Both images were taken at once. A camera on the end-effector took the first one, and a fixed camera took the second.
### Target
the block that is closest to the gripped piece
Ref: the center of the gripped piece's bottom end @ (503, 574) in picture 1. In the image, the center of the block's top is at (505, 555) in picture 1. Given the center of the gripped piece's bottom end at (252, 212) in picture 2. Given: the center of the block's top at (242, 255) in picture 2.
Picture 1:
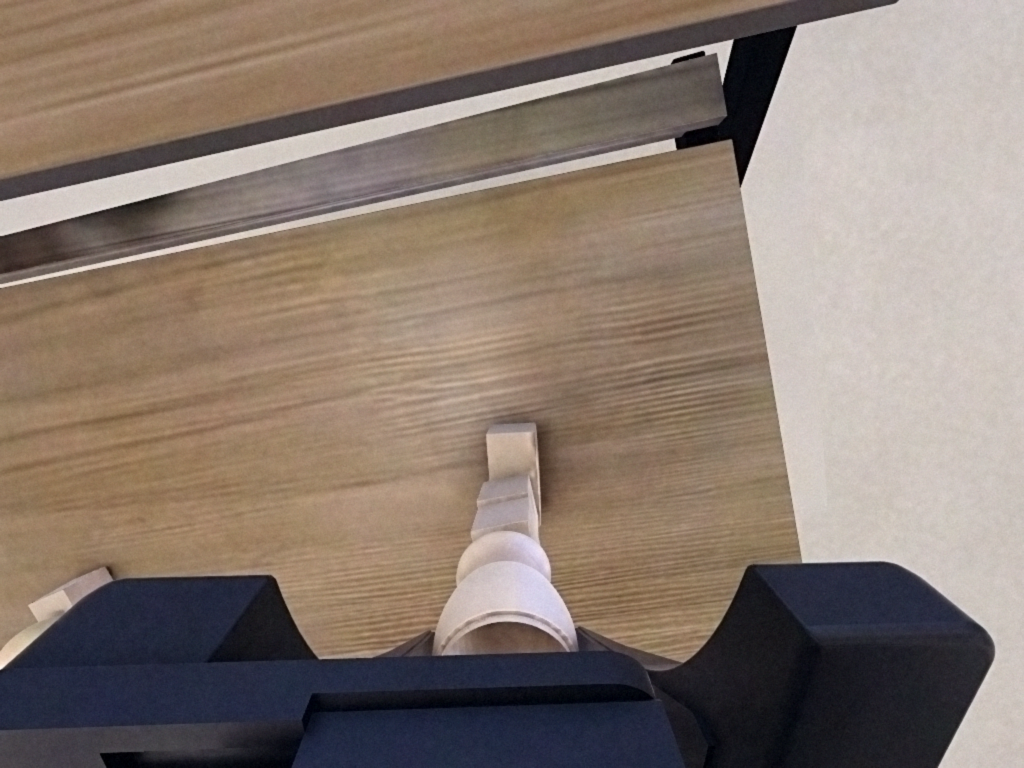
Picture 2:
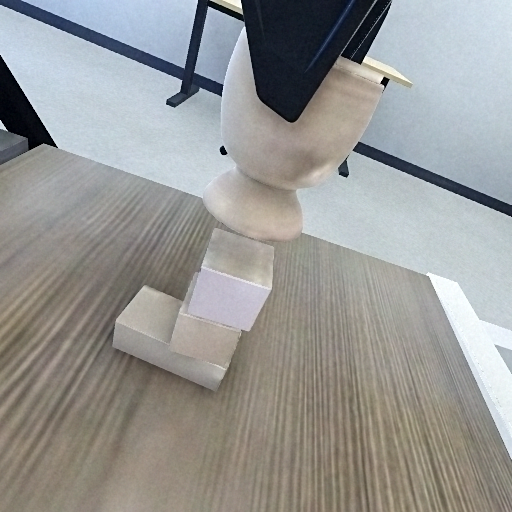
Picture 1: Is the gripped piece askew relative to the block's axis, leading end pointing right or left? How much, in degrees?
left, 4.6 deg
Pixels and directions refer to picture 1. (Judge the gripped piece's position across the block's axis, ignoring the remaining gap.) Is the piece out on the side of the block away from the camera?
No
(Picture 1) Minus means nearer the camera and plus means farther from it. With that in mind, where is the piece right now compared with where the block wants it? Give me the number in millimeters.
-2.7 mm
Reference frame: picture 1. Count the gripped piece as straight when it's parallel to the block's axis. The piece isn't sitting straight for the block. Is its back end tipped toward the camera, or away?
Toward
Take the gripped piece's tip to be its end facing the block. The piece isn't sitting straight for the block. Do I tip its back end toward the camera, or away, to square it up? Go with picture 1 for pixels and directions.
Away
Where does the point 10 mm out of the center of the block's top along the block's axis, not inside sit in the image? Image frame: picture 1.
(503, 566)
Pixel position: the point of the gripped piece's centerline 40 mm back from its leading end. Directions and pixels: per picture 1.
(505, 640)
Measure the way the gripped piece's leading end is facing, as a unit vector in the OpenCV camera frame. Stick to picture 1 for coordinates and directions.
[-0.03, -0.12, 0.99]
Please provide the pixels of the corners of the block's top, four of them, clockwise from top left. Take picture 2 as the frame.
(214, 225), (275, 246), (273, 288), (201, 265)
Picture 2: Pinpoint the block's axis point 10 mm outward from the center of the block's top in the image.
(249, 237)
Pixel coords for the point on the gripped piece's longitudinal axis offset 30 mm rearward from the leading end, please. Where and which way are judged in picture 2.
(281, 138)
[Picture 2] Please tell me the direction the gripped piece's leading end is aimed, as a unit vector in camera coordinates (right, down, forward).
[-0.34, 0.79, 0.52]
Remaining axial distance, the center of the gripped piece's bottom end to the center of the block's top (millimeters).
20.7 mm
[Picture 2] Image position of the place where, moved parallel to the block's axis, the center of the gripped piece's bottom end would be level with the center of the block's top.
(237, 251)
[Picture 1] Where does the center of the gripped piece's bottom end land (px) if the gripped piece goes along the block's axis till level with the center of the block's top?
(506, 549)
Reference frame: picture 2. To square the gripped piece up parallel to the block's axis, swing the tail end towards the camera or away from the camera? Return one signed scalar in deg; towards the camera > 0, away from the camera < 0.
4.9
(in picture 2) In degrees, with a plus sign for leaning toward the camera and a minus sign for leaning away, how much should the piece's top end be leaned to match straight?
+4.9°
